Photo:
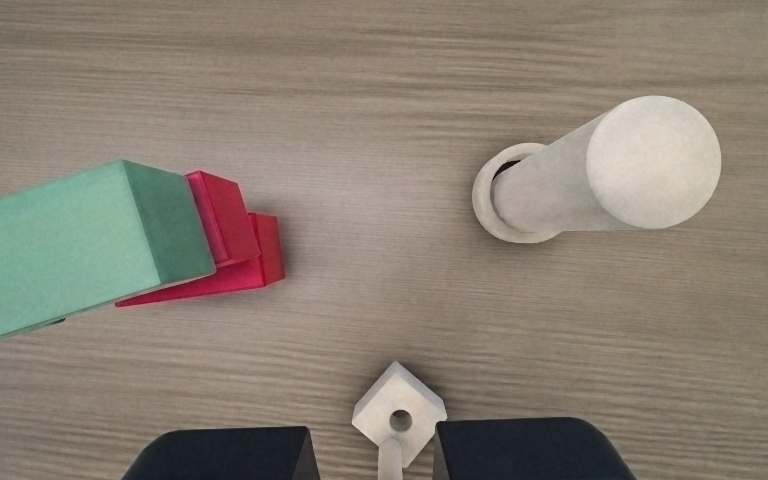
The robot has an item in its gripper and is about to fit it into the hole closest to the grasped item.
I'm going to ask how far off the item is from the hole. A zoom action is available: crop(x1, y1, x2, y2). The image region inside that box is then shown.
crop(350, 370, 460, 480)
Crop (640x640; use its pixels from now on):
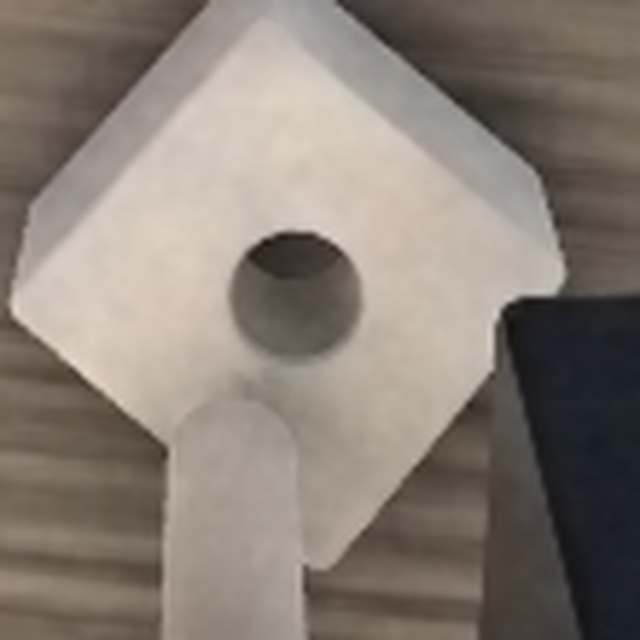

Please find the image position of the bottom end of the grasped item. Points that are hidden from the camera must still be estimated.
(231, 454)

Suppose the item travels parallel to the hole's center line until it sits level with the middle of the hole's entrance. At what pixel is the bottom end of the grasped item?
(232, 429)

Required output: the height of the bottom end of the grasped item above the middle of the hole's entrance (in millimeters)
3.2

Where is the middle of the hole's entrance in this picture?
(295, 300)

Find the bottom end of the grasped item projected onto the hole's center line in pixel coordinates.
(296, 322)

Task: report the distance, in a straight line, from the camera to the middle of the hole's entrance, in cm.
18.0 cm

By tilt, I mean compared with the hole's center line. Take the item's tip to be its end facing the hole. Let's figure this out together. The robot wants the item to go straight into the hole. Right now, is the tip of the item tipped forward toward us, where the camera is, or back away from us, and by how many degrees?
Forward toward us, 5 degrees.

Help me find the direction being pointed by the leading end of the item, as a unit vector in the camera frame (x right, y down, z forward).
[0.01, -0.10, 0.99]

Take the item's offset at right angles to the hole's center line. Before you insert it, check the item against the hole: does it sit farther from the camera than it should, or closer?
Farther

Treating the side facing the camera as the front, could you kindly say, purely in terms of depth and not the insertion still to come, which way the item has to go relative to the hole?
Toward the front
